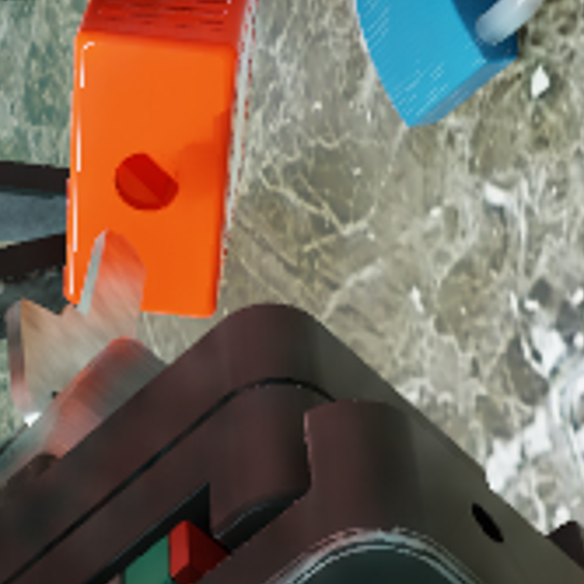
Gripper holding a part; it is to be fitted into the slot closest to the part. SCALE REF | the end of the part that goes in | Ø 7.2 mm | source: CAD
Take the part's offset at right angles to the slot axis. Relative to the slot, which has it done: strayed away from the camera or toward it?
away
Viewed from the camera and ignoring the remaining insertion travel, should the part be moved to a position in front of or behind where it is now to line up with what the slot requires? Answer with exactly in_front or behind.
in_front
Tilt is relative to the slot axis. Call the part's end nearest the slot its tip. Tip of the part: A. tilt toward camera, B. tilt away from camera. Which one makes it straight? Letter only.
A
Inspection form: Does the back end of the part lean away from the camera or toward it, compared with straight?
The back end leans 8° toward the camera.
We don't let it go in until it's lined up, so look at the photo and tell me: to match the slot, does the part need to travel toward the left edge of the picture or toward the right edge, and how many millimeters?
Toward the right edge, 0.8 mm
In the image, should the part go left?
No
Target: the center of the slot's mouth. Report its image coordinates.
(147, 182)
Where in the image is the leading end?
(123, 246)
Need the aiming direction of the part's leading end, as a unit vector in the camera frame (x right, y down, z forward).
[0.05, -0.36, 0.93]
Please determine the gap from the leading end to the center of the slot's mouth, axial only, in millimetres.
11.5 mm
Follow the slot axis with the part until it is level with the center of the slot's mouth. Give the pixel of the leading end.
(134, 202)
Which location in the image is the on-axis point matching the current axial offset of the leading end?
(135, 225)
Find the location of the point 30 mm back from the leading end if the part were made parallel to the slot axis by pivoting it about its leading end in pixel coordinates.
(87, 379)
